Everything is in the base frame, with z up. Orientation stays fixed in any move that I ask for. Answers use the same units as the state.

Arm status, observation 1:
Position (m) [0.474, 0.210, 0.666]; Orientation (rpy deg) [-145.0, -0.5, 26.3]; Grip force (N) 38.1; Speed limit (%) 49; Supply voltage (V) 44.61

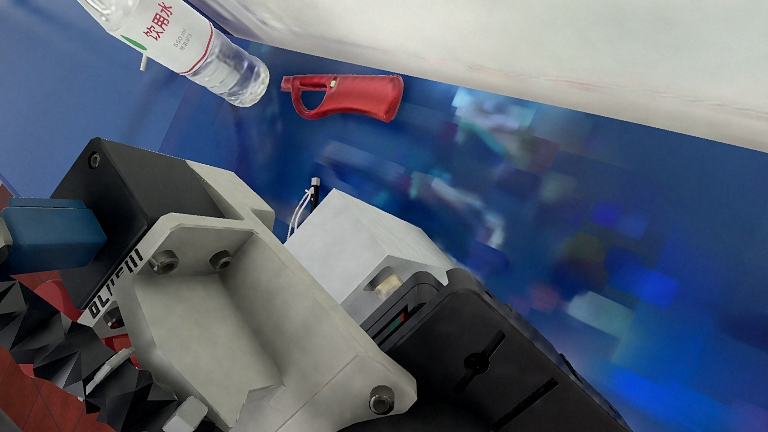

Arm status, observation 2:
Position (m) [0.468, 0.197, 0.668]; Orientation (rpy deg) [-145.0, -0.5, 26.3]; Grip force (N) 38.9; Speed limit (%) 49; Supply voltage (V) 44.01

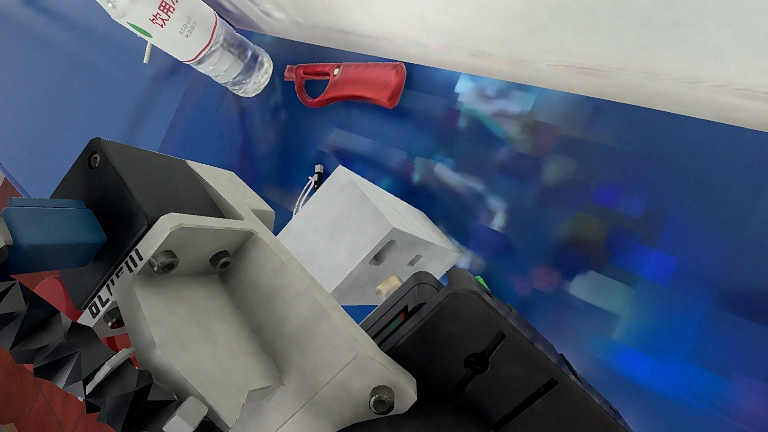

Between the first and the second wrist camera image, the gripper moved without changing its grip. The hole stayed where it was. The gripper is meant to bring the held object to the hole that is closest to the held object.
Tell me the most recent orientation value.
[-145.0, -0.5, 26.3]

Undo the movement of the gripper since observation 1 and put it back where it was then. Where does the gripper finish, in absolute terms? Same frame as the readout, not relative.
[0.474, 0.210, 0.666]

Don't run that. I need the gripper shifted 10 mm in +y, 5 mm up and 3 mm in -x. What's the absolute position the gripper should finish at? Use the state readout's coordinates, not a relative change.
[0.465, 0.207, 0.673]
